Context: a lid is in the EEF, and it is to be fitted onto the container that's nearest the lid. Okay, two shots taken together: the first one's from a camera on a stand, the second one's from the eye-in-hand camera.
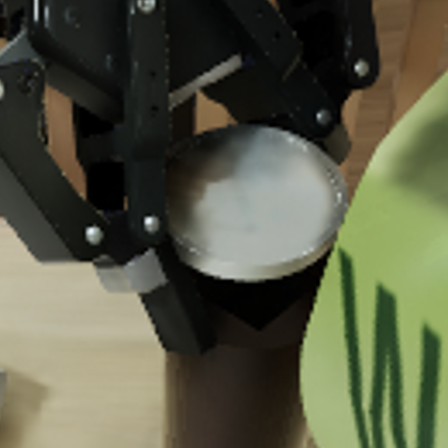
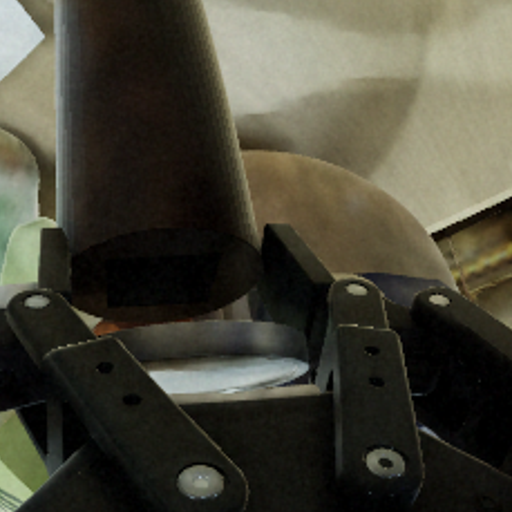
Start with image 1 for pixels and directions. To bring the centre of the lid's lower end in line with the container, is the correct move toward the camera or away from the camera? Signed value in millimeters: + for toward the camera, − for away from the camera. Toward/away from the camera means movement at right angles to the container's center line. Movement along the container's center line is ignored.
8

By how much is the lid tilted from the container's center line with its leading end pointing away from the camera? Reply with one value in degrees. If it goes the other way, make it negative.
5

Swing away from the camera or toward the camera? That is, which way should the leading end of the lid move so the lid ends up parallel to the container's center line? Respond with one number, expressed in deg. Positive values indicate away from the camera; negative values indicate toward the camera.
-5

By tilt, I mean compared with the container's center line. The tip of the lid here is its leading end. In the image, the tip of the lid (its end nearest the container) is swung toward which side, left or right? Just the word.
left

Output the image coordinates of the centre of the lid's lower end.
(242, 208)

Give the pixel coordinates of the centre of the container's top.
(253, 284)

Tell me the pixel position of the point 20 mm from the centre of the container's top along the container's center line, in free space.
(260, 236)

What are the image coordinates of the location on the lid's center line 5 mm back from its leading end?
(246, 196)

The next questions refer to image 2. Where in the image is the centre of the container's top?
(161, 282)

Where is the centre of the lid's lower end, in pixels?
(185, 352)

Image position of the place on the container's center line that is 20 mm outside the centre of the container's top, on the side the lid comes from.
(167, 354)

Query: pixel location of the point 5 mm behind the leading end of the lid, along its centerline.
(186, 373)

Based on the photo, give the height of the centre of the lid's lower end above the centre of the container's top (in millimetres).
23

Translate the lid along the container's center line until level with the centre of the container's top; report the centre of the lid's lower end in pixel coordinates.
(176, 264)

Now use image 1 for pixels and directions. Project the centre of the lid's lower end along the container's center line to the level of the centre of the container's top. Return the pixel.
(236, 264)

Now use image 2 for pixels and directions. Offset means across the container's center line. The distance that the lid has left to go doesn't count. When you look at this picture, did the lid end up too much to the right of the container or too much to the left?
right

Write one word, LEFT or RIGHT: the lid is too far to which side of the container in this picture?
RIGHT
